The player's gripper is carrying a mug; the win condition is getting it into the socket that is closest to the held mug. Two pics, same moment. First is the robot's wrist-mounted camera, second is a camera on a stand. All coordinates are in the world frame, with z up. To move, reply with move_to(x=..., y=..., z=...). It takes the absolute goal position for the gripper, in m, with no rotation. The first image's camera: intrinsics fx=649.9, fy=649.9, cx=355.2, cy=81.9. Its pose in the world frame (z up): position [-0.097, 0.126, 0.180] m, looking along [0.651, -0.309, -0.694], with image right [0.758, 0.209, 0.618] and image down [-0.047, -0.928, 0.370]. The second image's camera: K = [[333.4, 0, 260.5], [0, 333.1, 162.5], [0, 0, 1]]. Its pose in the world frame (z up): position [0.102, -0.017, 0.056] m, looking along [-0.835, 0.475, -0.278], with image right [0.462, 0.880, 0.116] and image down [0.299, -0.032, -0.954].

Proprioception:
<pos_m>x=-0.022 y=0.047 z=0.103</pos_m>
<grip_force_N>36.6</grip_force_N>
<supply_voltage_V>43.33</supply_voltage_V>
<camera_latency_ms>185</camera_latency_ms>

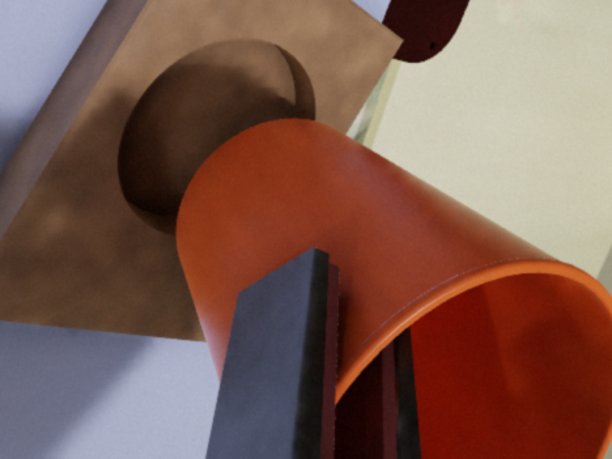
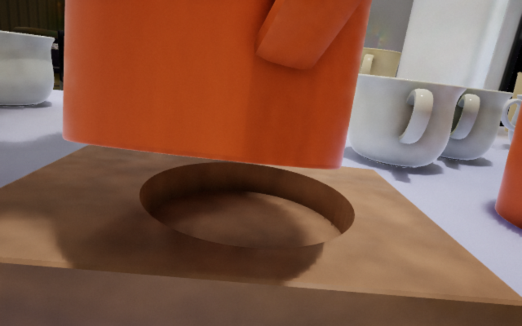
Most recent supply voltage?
43.33 V
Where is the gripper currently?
x=-0.022 y=0.047 z=0.103
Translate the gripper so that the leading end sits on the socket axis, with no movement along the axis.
move_to(x=-0.035, y=0.067, z=0.103)
